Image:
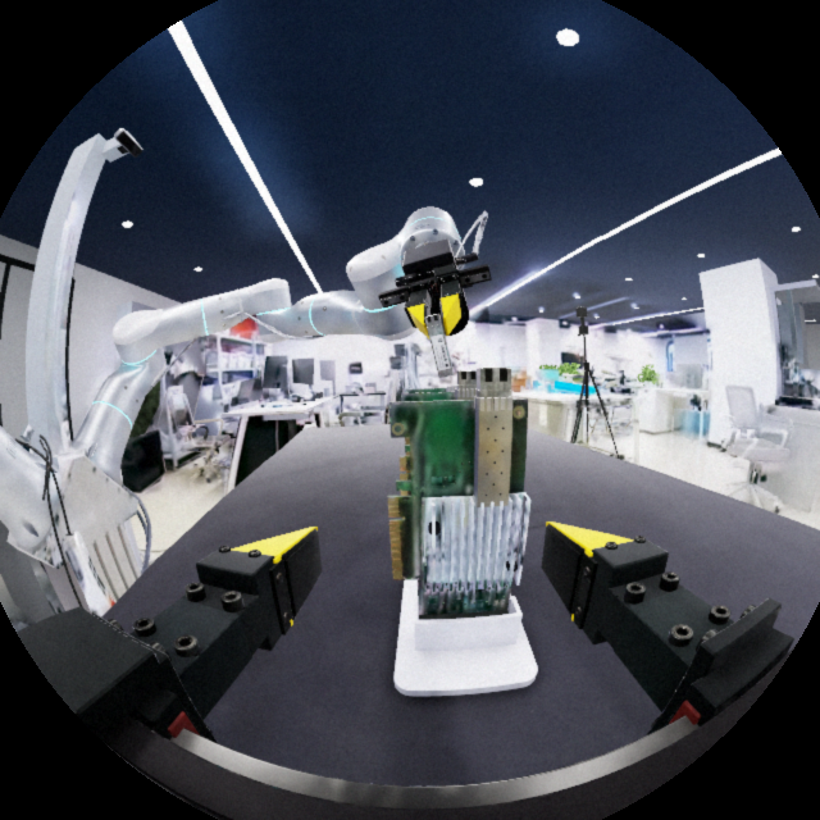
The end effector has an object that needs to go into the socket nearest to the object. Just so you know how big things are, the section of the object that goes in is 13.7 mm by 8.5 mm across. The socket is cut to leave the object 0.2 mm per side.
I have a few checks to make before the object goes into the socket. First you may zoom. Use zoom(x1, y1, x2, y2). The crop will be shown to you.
zoom(380, 320, 510, 450)
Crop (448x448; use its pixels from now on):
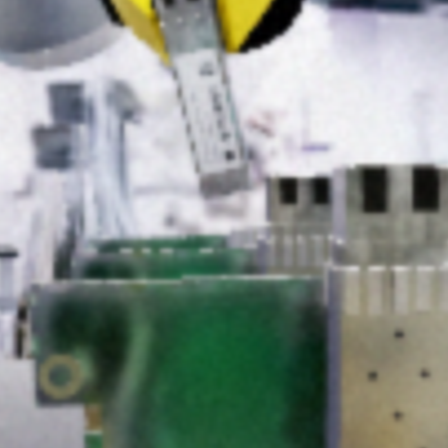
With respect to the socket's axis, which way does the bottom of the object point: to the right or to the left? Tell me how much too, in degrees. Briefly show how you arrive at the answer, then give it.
Bottom at (229, 193)
50 mm back along its center line: (185, 9)
If it were straight, that would be at (223, 6)
The difference has a component of 37.1 px to the left
At about 3.79 px/mm, that's 37.1 / 3.79 = 9.8 mm
Its rear end leans asin(9.8 / 50) = 11° that way, so its bottom points to the right
Final answer: right, 11°
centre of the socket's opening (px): (259, 227)
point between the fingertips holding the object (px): (192, 23)
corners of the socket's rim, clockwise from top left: (231, 227), (282, 226), (287, 227), (234, 228)
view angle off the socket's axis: 88°
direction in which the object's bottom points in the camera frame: [0.23, 0.96, 0.14]
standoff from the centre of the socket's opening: 9.1 mm
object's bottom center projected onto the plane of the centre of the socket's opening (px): (230, 228)
